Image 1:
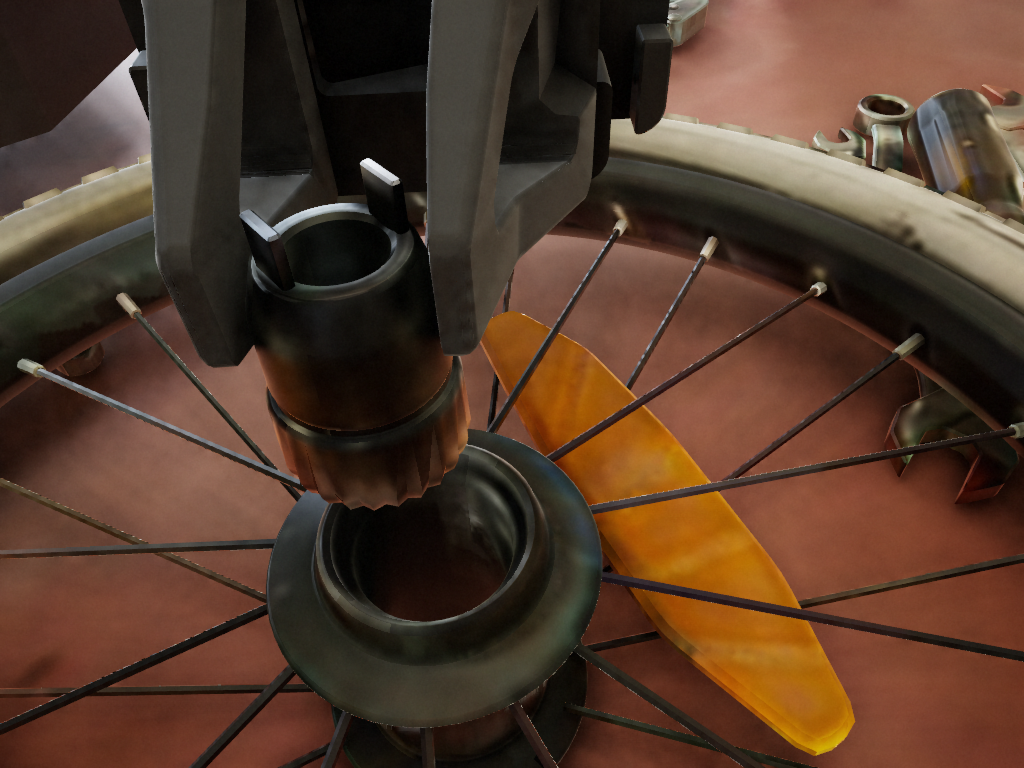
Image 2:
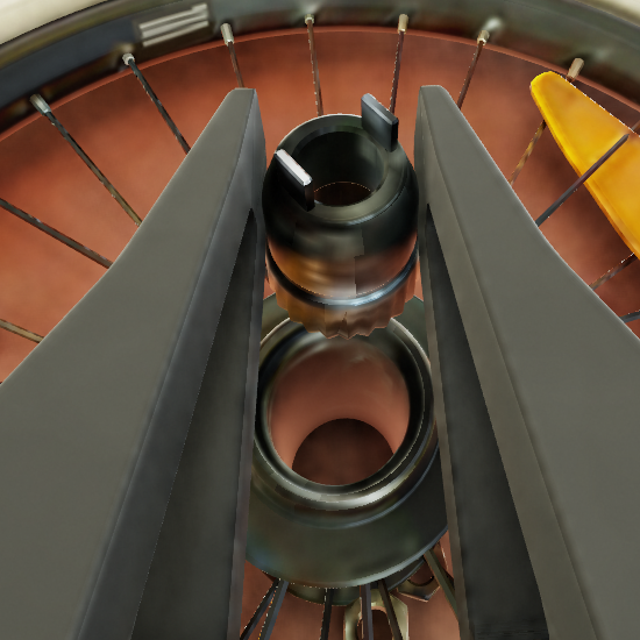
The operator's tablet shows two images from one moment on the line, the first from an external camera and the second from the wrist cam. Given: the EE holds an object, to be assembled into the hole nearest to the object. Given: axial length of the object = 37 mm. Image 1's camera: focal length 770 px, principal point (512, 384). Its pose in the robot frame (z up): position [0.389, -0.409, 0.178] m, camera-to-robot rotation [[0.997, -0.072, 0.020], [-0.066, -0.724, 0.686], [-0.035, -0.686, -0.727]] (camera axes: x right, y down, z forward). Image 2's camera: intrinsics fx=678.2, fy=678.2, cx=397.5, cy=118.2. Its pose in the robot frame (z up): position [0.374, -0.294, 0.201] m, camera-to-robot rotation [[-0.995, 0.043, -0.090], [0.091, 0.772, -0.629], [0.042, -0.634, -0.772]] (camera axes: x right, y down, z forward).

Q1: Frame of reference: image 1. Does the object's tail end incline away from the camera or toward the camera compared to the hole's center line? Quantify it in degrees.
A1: 0°
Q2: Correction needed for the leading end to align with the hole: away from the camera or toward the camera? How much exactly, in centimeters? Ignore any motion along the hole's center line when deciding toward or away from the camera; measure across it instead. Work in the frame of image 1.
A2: 0.79 cm away
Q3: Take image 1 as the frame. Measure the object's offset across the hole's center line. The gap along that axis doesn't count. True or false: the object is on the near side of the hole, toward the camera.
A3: True
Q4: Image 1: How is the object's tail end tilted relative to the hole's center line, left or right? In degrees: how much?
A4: 1° right
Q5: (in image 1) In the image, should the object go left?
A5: No
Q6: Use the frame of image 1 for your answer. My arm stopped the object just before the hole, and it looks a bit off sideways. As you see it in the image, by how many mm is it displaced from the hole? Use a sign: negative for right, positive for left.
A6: +4.2 mm
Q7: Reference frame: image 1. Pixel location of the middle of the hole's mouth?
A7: (429, 526)
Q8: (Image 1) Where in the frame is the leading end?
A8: (380, 442)
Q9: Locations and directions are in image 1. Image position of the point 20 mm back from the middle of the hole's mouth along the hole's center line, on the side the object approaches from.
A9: (414, 453)
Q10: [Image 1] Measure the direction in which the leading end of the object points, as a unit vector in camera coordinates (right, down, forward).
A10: [0.03, 0.69, 0.72]
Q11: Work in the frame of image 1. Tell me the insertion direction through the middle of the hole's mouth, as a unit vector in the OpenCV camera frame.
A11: [0.04, 0.69, 0.73]
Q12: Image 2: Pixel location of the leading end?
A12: (345, 274)
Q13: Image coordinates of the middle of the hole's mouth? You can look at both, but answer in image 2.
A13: (337, 395)
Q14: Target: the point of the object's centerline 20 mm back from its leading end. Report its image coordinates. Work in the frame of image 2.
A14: (341, 209)
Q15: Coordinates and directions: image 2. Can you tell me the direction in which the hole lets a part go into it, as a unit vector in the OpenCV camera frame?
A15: [-0.04, 0.63, 0.77]
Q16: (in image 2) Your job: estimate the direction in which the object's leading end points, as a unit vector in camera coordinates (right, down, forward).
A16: [-0.03, 0.63, 0.78]
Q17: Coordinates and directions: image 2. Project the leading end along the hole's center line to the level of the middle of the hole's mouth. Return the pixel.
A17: (348, 350)
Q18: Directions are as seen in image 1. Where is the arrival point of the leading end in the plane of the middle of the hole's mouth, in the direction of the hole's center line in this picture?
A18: (413, 572)
